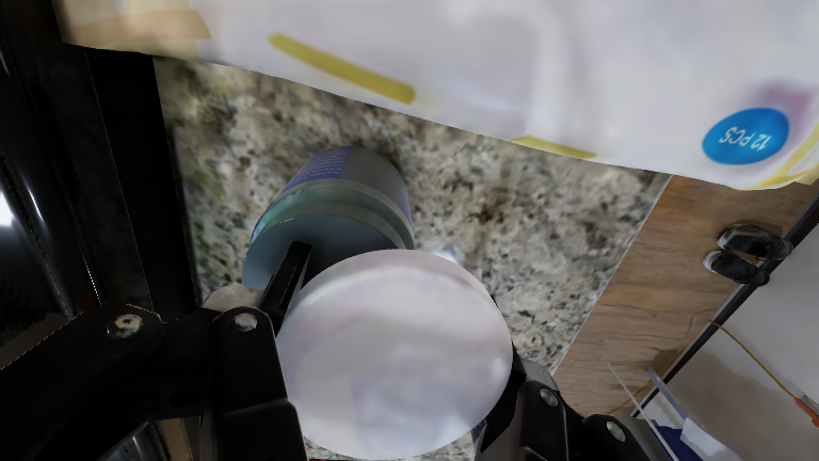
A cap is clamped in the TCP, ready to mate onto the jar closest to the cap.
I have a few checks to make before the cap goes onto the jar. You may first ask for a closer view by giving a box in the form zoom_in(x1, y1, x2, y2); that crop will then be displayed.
zoom_in(200, 11, 650, 461)
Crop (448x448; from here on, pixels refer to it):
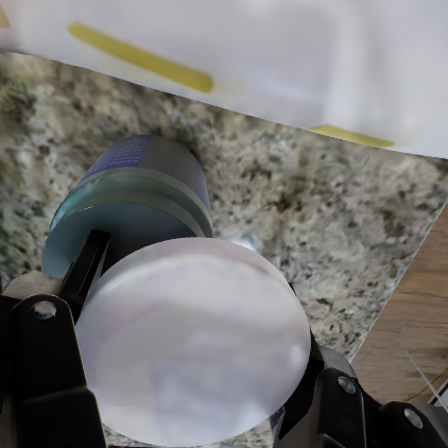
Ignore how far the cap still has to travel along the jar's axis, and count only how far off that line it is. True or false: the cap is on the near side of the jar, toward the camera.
False
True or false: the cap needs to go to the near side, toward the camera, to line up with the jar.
True
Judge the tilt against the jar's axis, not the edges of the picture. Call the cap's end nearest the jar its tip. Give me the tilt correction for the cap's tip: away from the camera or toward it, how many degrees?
Toward the camera, 10°
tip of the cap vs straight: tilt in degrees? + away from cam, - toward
+10°
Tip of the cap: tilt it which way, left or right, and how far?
2° to the right
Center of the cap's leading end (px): (191, 335)
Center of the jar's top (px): (127, 276)
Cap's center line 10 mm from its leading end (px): (193, 360)
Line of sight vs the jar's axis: 40 deg
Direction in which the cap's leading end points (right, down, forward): [-0.11, -0.33, 0.94]
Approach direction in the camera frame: [-0.05, -0.48, 0.88]
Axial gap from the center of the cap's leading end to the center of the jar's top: 22.5 mm
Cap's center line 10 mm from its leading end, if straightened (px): (191, 365)
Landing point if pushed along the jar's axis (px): (191, 286)
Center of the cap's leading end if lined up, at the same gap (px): (113, 325)
